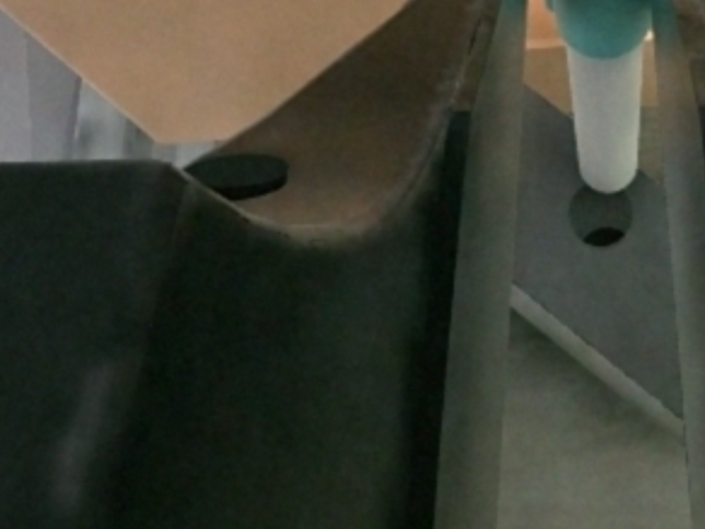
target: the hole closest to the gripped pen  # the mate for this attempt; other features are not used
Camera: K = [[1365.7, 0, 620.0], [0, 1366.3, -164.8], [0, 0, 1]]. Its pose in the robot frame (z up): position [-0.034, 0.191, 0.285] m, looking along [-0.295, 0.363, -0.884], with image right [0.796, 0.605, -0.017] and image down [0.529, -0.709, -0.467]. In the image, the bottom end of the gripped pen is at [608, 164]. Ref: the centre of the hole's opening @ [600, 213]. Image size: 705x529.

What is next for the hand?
Move the gripped pen 1.4 mm left and 7.8 mm down in the image. Then push it straight in.

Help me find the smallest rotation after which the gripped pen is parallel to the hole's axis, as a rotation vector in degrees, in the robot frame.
[-1, -2, 0]

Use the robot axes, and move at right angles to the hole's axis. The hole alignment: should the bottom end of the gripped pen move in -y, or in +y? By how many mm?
-y, 7.1 mm

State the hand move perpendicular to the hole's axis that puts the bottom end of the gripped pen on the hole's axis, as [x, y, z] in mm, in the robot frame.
[3.7, -7.1, 0.0]

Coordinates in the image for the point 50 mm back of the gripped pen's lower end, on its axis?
[605, 84]

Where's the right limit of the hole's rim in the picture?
[633, 213]

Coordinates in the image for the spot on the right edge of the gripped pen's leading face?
[636, 164]

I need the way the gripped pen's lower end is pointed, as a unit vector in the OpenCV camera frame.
[0.00, 0.44, 0.90]

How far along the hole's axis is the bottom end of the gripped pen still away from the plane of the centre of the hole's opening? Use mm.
Can't tell exactly from nearly end-on: probably 0 to 19 mm. A side view would settle it.

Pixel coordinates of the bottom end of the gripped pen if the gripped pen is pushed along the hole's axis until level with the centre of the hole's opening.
[608, 168]

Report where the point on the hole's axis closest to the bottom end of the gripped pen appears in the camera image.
[600, 210]
